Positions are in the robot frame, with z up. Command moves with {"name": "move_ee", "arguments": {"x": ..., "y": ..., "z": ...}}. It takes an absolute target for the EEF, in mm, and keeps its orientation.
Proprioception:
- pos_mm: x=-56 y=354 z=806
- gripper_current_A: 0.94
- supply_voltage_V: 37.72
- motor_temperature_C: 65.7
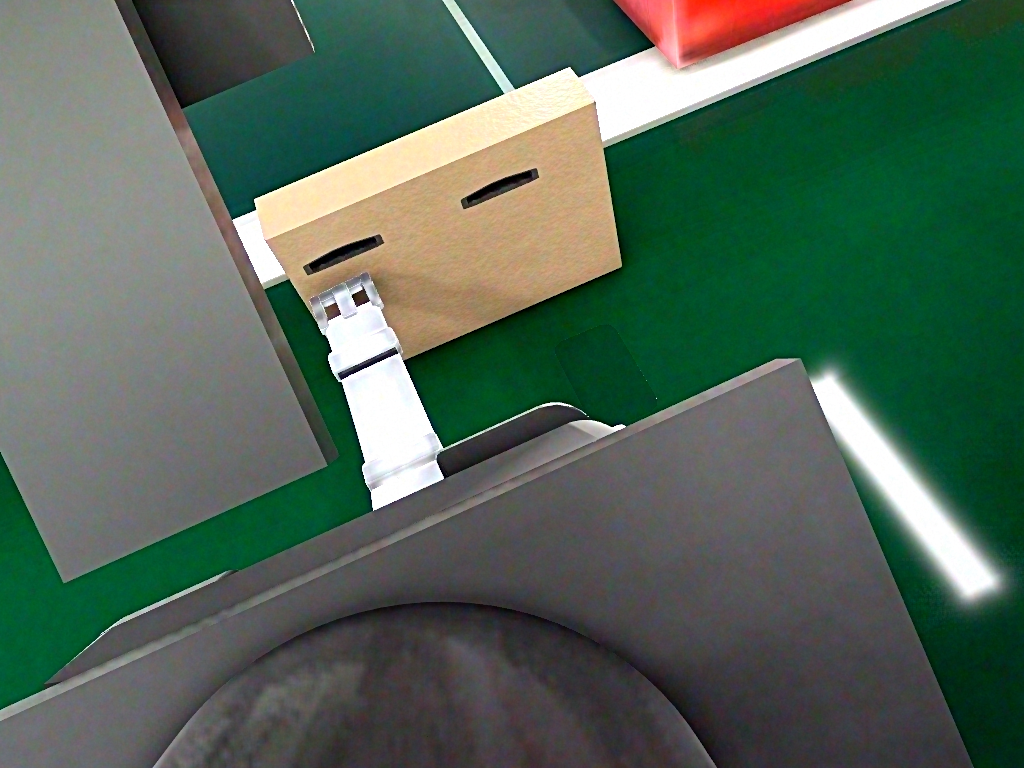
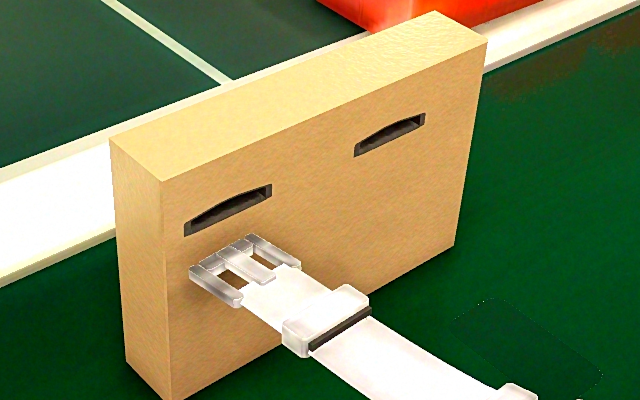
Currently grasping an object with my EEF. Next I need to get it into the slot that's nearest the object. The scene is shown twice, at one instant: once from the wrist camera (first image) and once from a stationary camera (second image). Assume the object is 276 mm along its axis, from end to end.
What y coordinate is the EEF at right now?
354
